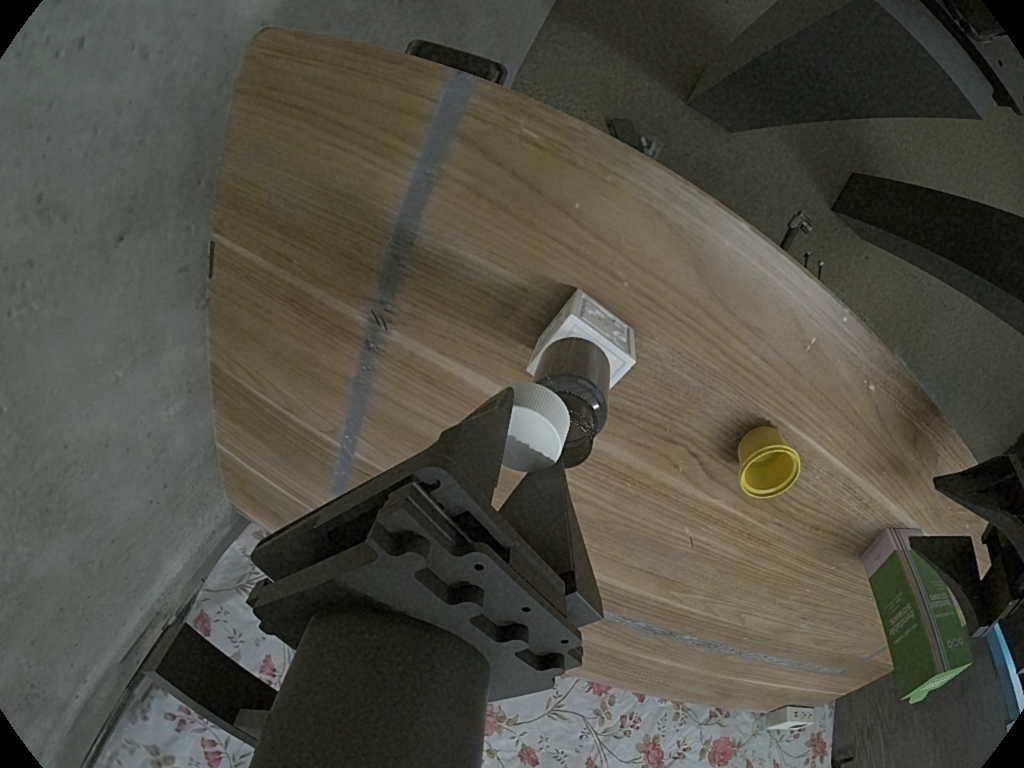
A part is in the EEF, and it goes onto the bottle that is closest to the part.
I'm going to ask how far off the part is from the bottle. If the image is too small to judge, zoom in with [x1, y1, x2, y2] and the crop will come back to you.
[390, 290, 630, 530]
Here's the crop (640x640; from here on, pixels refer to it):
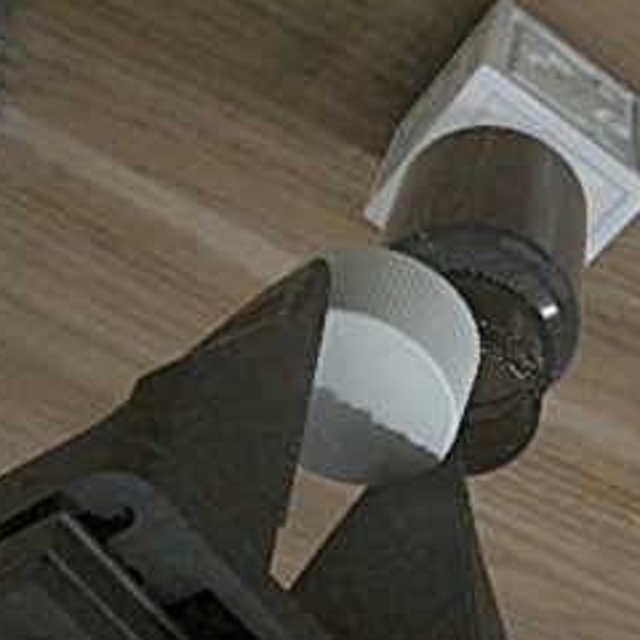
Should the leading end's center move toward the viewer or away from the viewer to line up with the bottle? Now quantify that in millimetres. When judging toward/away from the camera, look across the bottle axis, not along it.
16 mm away
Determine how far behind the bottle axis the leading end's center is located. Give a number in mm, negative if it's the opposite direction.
-16
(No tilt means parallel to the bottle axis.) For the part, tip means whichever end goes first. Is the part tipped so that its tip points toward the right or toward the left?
Its tip points toward the right.
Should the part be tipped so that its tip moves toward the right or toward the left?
Its tip should move toward the left.
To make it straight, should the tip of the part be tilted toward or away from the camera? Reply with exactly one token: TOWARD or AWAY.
AWAY
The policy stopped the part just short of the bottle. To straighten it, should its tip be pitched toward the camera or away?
Its tip should be pitched away from the camera.
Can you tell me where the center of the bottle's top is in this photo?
[449, 412]
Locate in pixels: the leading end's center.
[373, 336]
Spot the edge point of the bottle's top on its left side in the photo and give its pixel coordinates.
[361, 388]
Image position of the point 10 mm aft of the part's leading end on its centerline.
[357, 371]
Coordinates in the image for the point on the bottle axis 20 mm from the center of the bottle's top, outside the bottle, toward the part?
[432, 486]
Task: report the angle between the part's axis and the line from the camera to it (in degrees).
40
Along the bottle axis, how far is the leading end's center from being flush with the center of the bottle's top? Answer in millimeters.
4 mm
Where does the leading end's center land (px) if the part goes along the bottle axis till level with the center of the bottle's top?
[378, 322]
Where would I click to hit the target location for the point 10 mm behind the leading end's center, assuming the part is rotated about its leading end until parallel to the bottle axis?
[362, 370]
